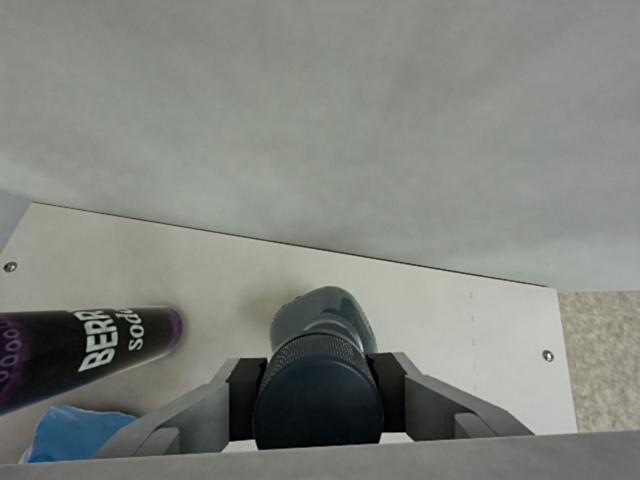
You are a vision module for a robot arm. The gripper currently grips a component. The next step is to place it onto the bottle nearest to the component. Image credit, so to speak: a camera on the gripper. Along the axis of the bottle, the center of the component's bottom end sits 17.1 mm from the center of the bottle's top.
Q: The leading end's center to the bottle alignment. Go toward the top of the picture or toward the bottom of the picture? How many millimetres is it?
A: 2.4 mm up
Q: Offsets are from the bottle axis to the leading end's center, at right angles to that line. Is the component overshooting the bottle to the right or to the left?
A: left
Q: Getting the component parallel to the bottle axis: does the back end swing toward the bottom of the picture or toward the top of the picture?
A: Up
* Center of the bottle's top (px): (328, 360)
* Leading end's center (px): (317, 380)
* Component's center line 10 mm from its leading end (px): (318, 401)
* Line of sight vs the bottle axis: 14°
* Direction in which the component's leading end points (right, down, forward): [-0.04, 0.01, 1.00]
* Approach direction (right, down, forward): [-0.03, 0.28, 0.96]
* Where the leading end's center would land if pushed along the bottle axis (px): (316, 366)
